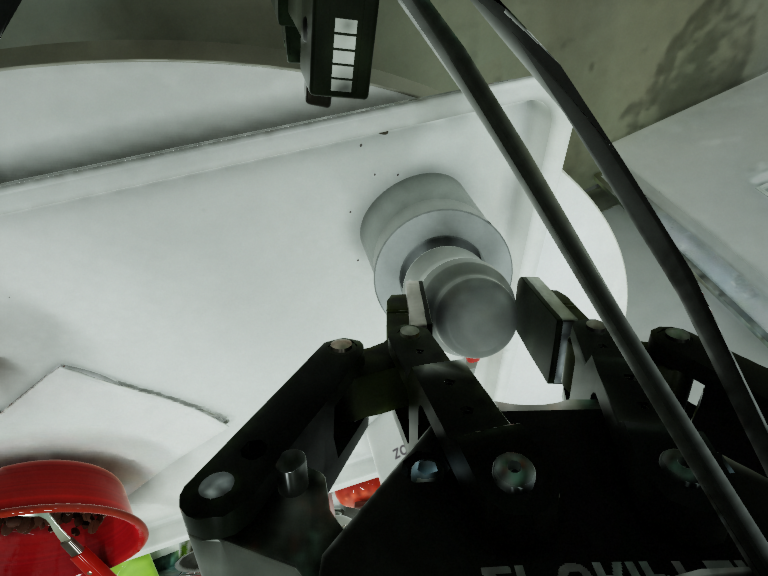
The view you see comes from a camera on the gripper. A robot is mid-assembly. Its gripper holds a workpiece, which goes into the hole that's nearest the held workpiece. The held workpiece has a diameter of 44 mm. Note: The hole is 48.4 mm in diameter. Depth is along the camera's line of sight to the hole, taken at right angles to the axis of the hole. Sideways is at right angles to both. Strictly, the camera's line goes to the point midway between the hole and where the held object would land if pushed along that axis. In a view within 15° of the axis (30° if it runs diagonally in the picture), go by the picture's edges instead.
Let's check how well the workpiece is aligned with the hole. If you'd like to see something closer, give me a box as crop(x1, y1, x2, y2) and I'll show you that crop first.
crop(310, 130, 590, 410)
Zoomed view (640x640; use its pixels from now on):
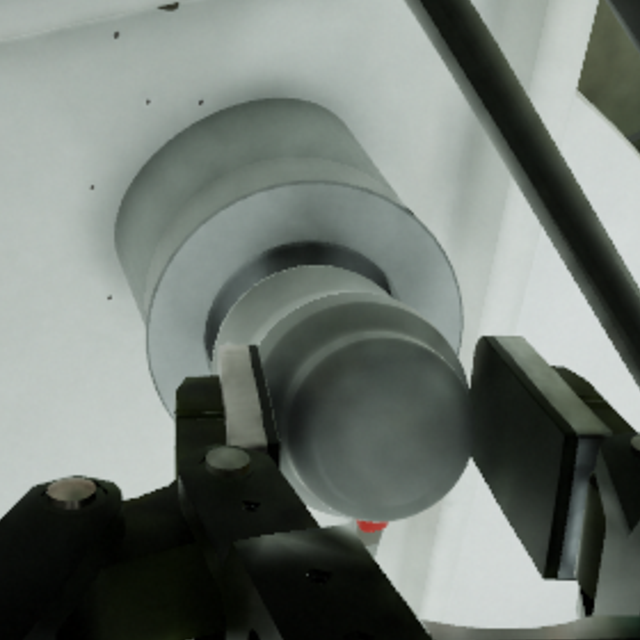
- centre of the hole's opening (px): (304, 338)
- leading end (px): (313, 367)
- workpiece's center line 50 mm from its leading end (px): (359, 410)
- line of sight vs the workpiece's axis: 12°
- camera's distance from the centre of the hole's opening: 24.8 cm
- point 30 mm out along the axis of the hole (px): (325, 389)
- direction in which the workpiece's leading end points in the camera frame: [-0.02, -0.14, 0.99]
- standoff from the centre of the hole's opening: 25.4 mm
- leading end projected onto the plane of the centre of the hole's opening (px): (296, 325)
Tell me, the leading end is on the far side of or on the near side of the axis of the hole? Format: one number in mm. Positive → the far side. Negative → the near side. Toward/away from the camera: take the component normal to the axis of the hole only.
-3.8
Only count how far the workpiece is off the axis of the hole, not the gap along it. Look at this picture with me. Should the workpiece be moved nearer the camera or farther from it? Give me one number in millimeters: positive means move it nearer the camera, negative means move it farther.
-3.8 mm
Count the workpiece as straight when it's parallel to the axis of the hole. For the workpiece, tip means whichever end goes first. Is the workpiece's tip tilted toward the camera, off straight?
No.
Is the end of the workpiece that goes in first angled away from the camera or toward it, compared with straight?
away
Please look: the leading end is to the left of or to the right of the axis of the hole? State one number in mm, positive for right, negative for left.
-0.7
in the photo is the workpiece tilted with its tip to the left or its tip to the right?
left
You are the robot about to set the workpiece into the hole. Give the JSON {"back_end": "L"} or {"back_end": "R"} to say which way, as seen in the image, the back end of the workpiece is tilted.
{"back_end": "R"}
